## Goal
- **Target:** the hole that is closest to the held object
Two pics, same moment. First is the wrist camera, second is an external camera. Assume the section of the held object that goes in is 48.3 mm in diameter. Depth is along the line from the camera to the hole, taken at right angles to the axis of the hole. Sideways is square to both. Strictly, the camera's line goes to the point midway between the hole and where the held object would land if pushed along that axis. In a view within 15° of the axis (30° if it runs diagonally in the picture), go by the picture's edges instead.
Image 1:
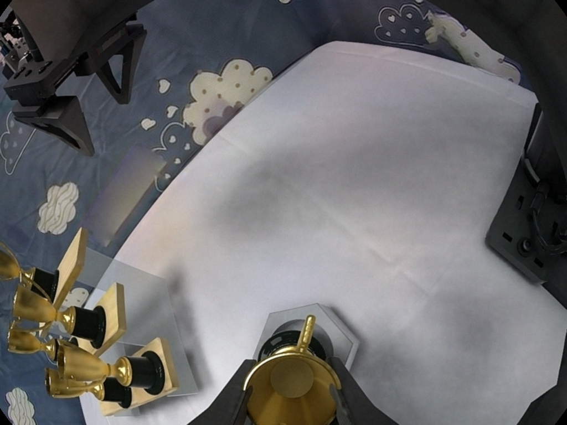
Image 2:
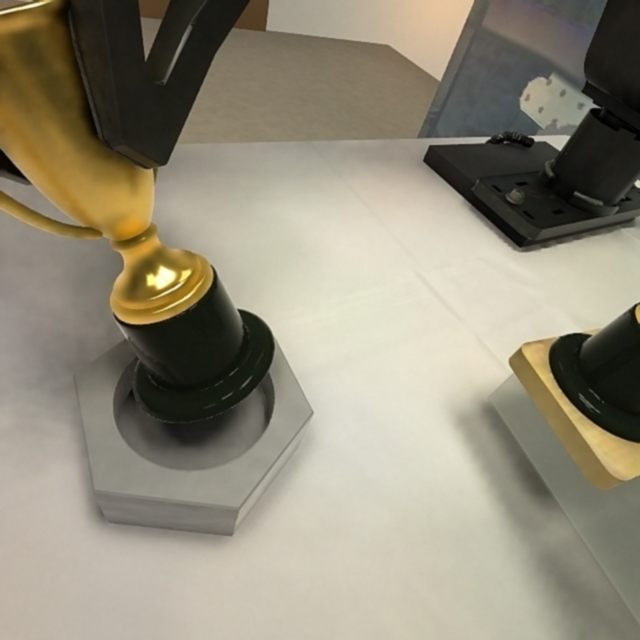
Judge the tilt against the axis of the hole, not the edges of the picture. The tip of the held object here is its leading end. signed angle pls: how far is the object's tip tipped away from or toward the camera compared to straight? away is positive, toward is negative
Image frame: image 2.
-10°
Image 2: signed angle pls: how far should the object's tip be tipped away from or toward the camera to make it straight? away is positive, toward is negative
+10°
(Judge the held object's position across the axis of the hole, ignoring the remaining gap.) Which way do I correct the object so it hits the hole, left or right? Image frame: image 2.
left
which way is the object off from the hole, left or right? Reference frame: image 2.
right
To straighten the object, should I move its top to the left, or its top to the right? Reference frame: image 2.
Top to the right
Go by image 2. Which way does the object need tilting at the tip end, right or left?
Left
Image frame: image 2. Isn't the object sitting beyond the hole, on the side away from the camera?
Yes
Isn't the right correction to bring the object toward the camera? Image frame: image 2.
Yes
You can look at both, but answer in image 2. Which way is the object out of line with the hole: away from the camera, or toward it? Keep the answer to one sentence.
It is out of line away from the camera.
